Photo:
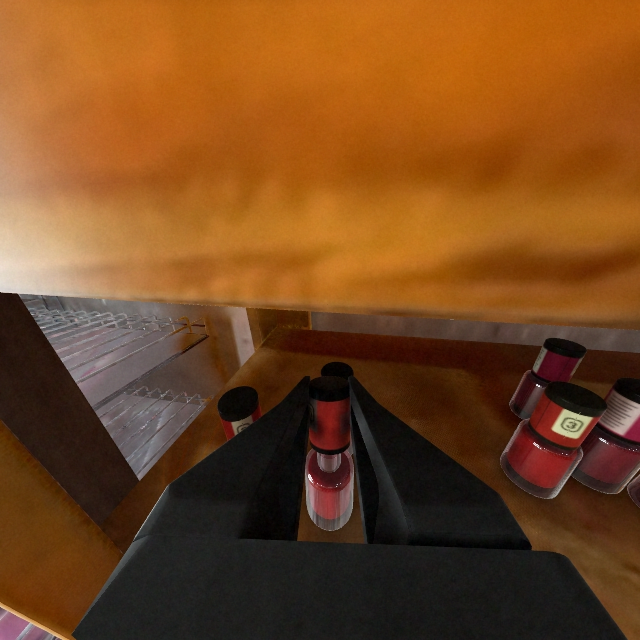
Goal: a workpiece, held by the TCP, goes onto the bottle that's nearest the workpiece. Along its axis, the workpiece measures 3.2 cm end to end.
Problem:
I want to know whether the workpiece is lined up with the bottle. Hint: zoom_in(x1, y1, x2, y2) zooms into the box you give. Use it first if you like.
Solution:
zoom_in(280, 380, 390, 490)
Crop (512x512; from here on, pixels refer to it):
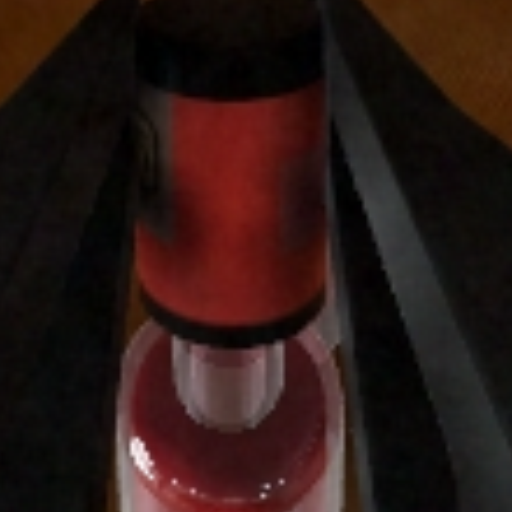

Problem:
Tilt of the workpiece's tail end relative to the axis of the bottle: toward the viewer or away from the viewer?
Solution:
away

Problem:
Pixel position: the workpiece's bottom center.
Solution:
(231, 282)

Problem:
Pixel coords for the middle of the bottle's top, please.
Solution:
(227, 310)

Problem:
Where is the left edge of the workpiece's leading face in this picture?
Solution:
(137, 281)

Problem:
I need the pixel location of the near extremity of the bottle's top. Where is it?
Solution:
(228, 368)

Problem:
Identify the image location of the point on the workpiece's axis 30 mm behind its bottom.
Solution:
(229, 26)

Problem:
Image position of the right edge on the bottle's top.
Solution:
(284, 311)

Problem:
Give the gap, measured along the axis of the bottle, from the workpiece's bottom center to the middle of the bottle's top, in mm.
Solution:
4.5 mm

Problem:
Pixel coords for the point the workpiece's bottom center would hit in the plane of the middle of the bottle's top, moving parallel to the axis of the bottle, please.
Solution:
(232, 308)

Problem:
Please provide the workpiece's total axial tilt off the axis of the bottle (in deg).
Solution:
20.6°
